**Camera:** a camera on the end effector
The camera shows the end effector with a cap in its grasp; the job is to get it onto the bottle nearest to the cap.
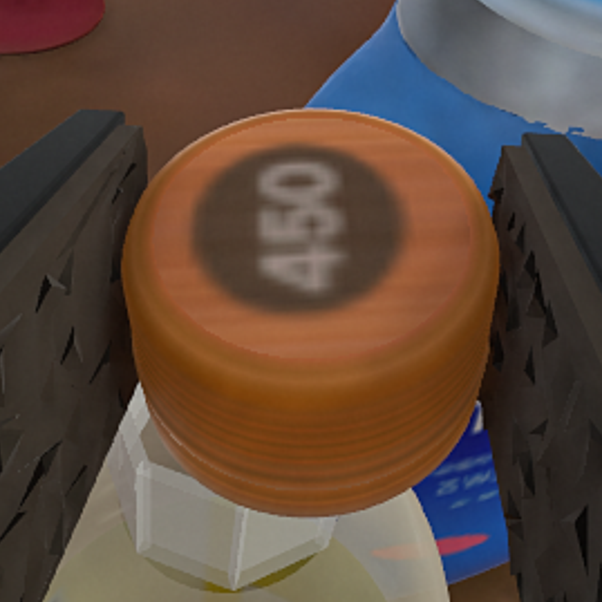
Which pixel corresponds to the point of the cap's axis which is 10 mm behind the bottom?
(313, 288)

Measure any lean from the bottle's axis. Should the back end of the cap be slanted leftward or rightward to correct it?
It should be slanted rightward.

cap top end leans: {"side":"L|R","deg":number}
{"side":"L","deg":6}

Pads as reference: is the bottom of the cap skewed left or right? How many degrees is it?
1° right

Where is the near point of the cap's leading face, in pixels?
(296, 520)

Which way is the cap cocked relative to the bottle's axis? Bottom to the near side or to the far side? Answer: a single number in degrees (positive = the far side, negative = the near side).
+4

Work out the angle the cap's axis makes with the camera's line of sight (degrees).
33

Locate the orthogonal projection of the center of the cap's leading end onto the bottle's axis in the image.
(248, 349)

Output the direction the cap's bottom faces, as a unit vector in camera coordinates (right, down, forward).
[-0.04, 0.74, 0.67]

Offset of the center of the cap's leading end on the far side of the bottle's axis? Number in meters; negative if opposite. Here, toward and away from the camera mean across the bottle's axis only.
+0.001

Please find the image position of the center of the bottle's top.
(244, 380)

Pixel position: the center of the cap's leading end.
(314, 352)

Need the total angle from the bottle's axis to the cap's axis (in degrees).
8
